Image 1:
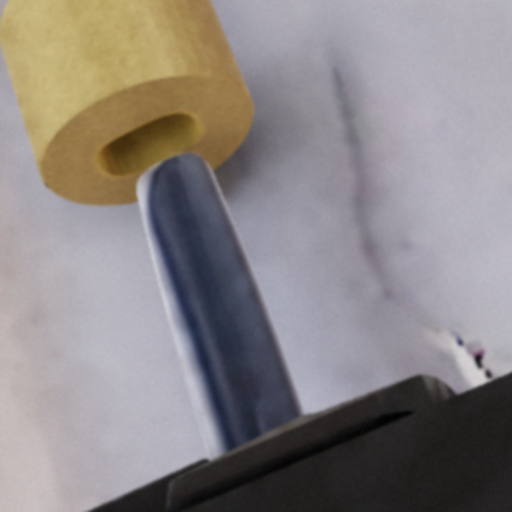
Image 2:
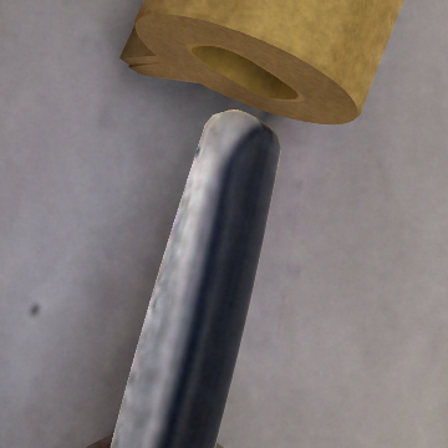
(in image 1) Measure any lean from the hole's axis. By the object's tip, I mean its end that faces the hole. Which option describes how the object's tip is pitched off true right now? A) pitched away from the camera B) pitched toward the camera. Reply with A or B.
A
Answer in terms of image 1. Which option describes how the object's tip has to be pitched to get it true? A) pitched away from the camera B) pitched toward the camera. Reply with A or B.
B
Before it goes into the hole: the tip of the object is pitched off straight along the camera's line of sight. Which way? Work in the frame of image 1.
Away from the lens
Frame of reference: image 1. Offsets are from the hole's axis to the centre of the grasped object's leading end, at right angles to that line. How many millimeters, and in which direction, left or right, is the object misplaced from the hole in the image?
2 mm, right
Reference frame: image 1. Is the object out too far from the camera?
No
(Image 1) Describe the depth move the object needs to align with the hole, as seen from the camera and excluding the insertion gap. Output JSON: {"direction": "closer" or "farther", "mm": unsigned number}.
{"direction": "farther", "mm": 2}
